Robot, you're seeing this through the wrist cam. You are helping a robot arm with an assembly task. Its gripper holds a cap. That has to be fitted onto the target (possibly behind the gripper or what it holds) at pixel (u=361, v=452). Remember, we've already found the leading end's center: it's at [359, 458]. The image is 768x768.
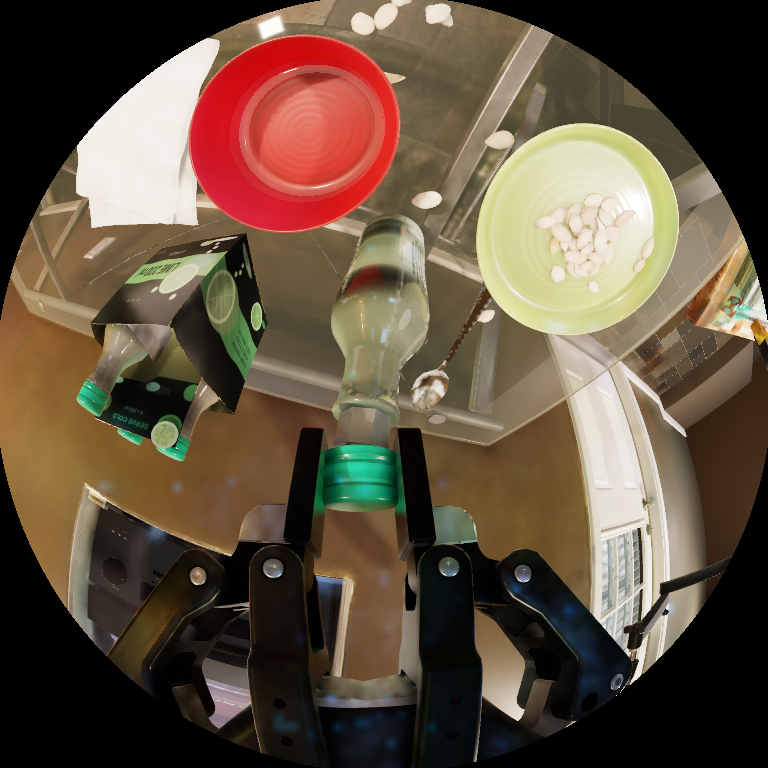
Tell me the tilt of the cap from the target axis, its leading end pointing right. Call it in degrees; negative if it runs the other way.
-7
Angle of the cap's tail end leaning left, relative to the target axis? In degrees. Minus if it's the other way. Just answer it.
-7
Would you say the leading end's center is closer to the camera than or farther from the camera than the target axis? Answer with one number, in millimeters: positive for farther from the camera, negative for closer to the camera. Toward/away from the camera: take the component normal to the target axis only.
-5
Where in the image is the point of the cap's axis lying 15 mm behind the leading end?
[360, 502]
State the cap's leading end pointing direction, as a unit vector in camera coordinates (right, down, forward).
[-0.04, -0.82, 0.57]
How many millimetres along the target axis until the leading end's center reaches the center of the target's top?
4 mm
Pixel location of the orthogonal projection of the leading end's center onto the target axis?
[359, 462]
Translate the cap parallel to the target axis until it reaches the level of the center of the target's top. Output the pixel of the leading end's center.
[361, 447]
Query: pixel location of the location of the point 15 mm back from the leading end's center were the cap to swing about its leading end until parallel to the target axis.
[353, 501]
